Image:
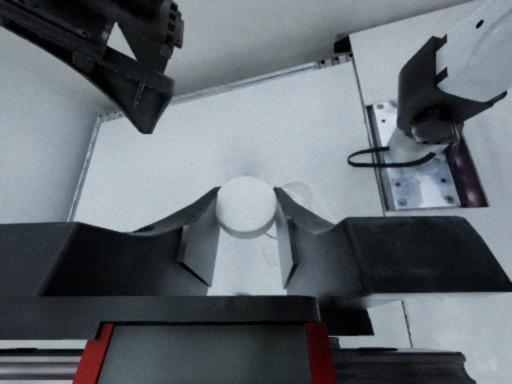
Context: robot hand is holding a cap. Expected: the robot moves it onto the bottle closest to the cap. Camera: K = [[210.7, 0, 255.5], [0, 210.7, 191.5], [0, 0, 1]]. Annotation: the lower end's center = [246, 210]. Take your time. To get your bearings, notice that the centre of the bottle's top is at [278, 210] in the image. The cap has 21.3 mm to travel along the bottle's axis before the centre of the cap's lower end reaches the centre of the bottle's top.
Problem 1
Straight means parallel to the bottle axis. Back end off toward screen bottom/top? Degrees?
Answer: Toward screen top, 12°
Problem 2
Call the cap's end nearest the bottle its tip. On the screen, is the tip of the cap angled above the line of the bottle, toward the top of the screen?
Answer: No
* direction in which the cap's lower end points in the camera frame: [0.02, 0.52, 0.86]
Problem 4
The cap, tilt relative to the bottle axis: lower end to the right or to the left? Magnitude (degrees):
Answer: left, 15°
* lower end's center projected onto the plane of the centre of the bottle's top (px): [255, 217]
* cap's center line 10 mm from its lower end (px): [245, 203]
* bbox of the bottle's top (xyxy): [255, 187, 303, 234]
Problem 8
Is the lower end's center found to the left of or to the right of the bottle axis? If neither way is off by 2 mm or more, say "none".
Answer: left
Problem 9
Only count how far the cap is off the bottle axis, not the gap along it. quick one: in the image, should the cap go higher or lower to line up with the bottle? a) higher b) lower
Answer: a
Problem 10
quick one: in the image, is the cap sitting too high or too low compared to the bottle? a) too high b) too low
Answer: b
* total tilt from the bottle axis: 20°
